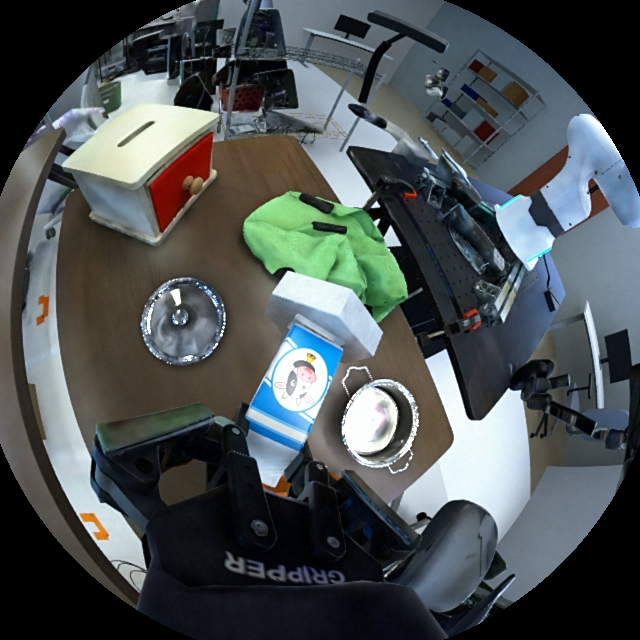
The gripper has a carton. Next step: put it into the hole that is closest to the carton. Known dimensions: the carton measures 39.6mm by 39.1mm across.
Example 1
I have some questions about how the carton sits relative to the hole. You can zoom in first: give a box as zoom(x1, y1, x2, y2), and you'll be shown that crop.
zoom(120, 290, 350, 520)
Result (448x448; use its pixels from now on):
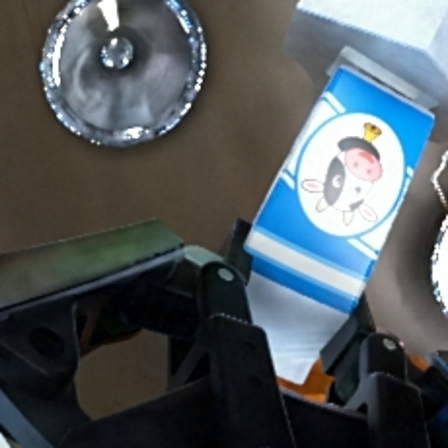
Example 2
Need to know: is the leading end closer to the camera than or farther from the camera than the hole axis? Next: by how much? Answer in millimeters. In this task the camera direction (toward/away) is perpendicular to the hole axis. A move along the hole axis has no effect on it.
Can't tell exactly from this view: probably between 3.0 mm closer and 7.0 mm farther. A closer look or another angle would help.
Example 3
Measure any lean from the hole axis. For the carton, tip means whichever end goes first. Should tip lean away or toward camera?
toward
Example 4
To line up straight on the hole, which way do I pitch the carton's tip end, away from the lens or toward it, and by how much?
Toward the lens, 8°
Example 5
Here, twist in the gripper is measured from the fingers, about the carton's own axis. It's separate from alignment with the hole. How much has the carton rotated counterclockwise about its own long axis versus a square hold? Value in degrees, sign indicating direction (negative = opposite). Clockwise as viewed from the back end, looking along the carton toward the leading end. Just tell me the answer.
7
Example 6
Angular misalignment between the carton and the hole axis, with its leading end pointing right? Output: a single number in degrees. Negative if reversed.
-2
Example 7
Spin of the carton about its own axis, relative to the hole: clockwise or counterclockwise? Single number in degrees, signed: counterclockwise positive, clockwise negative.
3
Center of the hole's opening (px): (377, 86)
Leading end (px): (374, 104)
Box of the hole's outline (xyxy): [324, 44, 441, 120]
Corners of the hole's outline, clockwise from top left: (345, 44), (441, 103), (402, 120), (324, 72)
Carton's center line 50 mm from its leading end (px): (318, 221)
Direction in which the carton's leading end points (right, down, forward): [0.38, -0.77, 0.52]
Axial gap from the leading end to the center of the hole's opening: 7.4 mm
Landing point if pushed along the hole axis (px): (382, 88)
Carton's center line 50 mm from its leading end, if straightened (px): (312, 219)
